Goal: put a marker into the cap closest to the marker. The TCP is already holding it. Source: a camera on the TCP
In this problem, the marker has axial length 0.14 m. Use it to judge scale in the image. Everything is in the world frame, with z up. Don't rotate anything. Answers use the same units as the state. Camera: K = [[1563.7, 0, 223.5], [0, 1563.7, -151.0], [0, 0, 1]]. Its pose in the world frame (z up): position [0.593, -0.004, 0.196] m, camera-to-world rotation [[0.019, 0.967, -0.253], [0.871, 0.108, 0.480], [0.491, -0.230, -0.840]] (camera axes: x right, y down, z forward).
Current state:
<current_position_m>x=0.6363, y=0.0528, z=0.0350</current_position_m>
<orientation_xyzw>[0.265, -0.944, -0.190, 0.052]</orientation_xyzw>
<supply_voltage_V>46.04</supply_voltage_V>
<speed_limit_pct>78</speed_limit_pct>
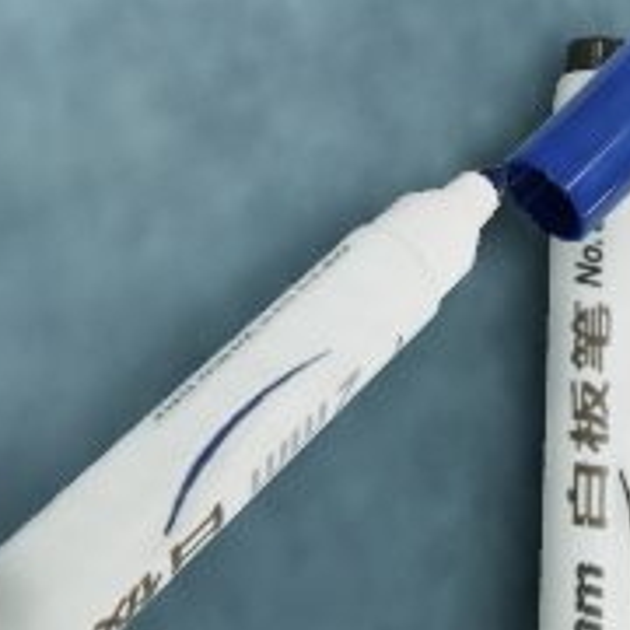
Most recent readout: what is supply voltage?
46.04 V
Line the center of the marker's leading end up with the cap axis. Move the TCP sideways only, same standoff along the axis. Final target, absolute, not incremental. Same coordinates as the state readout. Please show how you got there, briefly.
Now at x=0.6363, y=0.0528, z=0.0350
Move by x=0.0057, y=0.0042, z=0.0011
x: 0.6363 + 0.0057 = 0.6420
y: 0.0528 + 0.0042 = 0.0570
z: 0.0350 + 0.0011 = 0.0361
So: x=0.6420, y=0.0570, z=0.0361
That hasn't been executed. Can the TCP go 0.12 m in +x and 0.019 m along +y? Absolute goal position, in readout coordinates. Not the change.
x=0.7563, y=0.0718, z=0.0350
